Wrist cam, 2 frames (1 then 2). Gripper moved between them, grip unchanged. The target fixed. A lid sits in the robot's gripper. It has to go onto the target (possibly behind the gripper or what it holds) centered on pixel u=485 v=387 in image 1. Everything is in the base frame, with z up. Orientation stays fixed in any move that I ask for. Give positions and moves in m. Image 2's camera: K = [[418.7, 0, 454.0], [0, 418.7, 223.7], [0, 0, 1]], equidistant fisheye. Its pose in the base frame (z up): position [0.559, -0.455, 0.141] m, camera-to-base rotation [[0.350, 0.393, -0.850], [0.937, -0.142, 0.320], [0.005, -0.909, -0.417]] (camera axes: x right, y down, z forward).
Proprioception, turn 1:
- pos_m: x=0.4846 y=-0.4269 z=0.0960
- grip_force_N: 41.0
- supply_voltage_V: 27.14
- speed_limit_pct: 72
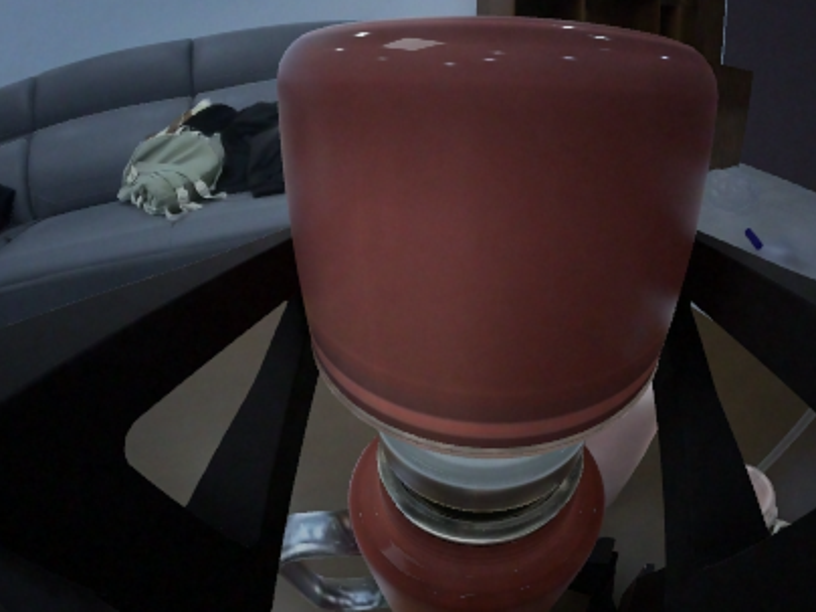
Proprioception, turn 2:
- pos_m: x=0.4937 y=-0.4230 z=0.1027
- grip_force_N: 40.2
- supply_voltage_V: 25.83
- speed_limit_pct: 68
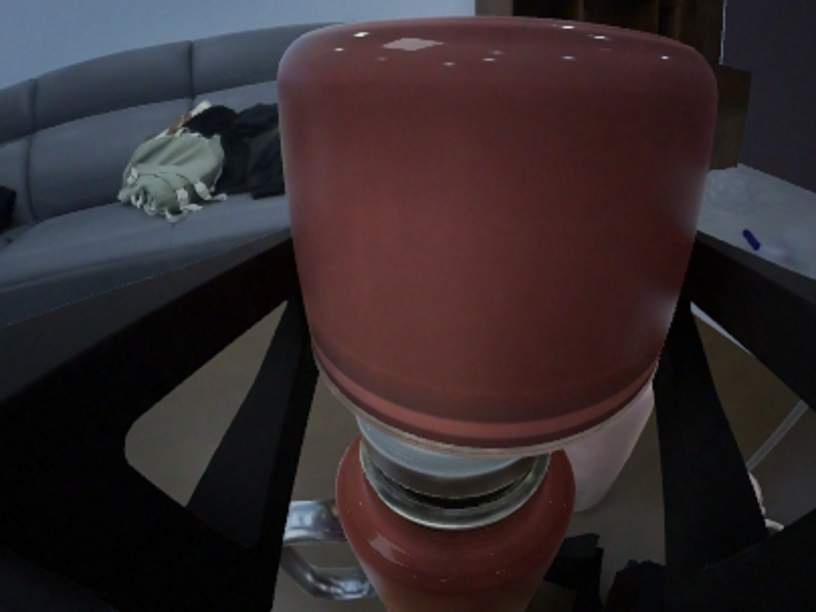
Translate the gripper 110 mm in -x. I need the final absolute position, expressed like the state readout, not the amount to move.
x=0.3837 y=-0.4230 z=0.1027
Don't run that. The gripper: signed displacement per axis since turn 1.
x=0.0091 y=0.0039 z=0.0067
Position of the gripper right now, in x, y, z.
x=0.4937 y=-0.4230 z=0.1027
